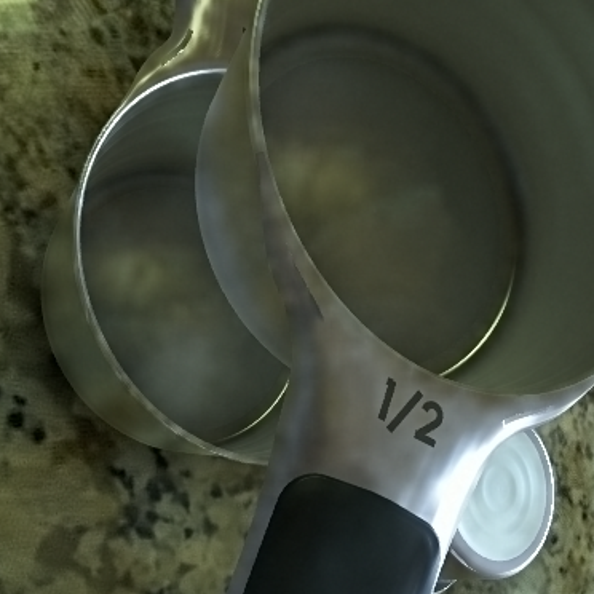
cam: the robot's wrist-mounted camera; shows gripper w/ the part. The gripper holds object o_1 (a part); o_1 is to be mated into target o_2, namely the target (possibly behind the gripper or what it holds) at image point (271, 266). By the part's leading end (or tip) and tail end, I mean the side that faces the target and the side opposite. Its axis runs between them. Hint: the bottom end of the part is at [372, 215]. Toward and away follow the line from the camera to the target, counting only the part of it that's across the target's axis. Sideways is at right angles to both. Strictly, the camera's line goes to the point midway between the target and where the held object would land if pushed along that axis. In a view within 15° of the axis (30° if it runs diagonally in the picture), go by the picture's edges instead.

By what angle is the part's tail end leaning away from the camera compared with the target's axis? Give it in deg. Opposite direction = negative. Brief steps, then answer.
Leading end at [372, 215]
30 mm back along its center line: [480, 145]
If it were straight, that would be at [504, 149]
The difference has a component of 18.8 px towards the camera
At about 4.72 px/mm, that's 18.8 / 4.72 = 4.0 mm
Its tail end leans asin(4.0 / 30) = 8° that way, so its leading end points away from the camera
Answer: -8
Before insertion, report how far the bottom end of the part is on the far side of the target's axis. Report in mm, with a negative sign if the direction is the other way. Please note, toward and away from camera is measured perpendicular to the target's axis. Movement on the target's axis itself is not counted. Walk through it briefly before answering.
Leading end at [372, 215], target at [271, 266]
Gap along the axis ≈ 37.1 mm
Pushed straight in, it lands at [266, 268]
Its miss has a component of 5.4 px towards the camera
Scale that way ≈ 3.8 px/mm
Offset = 5.4 / 3.8 = 1.4 mm
Answer: -1.4
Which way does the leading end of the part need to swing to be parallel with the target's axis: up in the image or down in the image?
Up
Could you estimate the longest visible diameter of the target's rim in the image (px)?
398 px
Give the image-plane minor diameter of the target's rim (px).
321 px
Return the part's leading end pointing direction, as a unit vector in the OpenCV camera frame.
[-0.40, 0.03, 0.91]
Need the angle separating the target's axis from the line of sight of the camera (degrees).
35°
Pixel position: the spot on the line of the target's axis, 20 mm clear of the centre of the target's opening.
[323, 240]
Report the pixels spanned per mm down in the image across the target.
4.7
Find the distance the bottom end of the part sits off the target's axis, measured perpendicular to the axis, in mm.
1.4 mm
